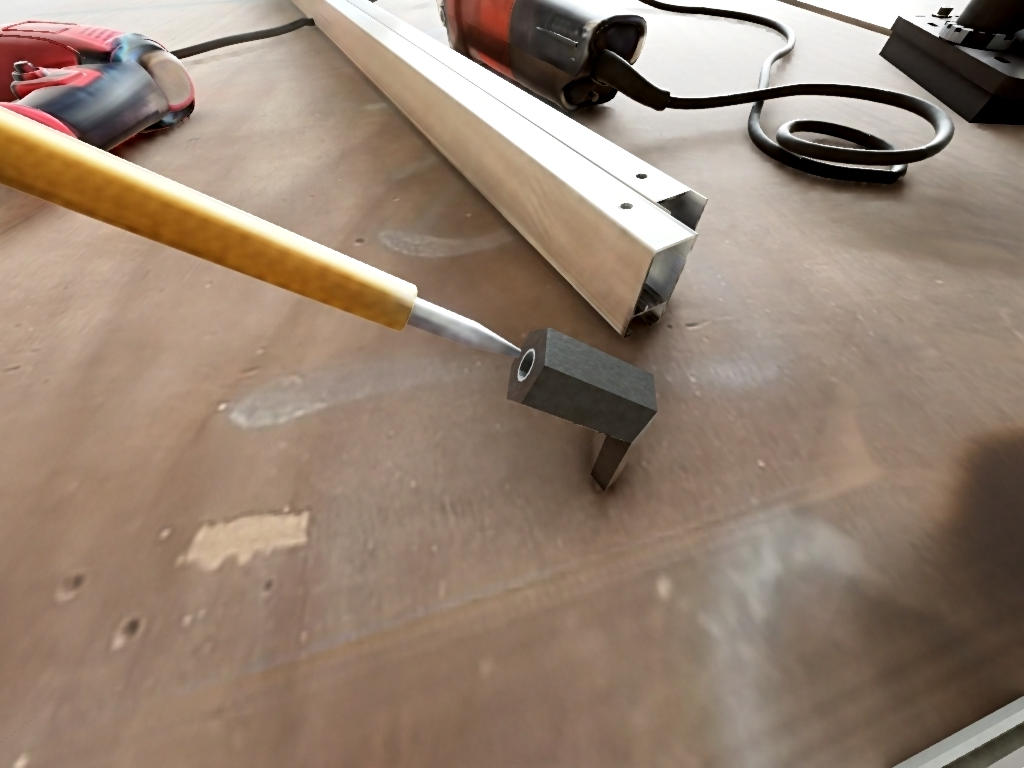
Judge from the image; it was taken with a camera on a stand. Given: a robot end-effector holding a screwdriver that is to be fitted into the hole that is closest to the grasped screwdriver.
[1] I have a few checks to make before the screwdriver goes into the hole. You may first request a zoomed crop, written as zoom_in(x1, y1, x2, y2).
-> zoom_in(400, 260, 590, 450)
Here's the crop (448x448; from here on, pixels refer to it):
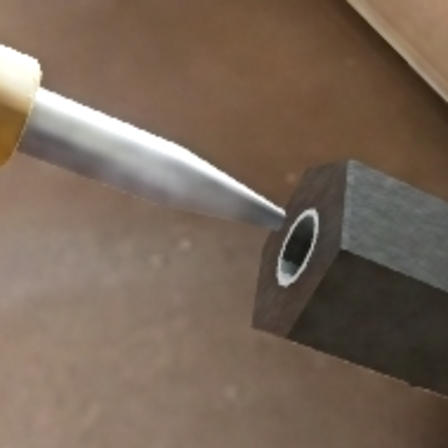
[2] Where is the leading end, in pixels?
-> [280, 220]
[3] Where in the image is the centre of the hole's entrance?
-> [297, 247]
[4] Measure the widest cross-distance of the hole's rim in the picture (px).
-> 70
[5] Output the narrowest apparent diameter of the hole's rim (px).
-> 24
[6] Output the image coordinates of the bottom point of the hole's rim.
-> [283, 280]
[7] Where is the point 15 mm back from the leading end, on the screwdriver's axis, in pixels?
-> [138, 163]
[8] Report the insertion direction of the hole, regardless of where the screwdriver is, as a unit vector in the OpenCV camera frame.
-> [0.88, 0.33, 0.34]
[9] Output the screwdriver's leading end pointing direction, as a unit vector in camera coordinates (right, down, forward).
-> [0.86, 0.31, 0.41]
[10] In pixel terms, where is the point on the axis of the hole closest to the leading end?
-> [276, 239]
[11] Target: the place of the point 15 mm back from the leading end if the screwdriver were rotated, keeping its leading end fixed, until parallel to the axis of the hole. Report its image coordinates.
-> [136, 161]
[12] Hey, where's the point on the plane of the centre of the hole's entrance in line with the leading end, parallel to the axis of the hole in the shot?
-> [300, 229]
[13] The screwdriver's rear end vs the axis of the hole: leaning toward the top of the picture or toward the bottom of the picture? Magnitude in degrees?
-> 1 degree down
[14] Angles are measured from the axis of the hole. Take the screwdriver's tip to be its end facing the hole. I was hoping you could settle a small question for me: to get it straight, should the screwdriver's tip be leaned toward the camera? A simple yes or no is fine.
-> Yes
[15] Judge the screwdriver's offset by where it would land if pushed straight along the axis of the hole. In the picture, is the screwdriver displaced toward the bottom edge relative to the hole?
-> No
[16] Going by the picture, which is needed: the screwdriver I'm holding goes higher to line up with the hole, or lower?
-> lower
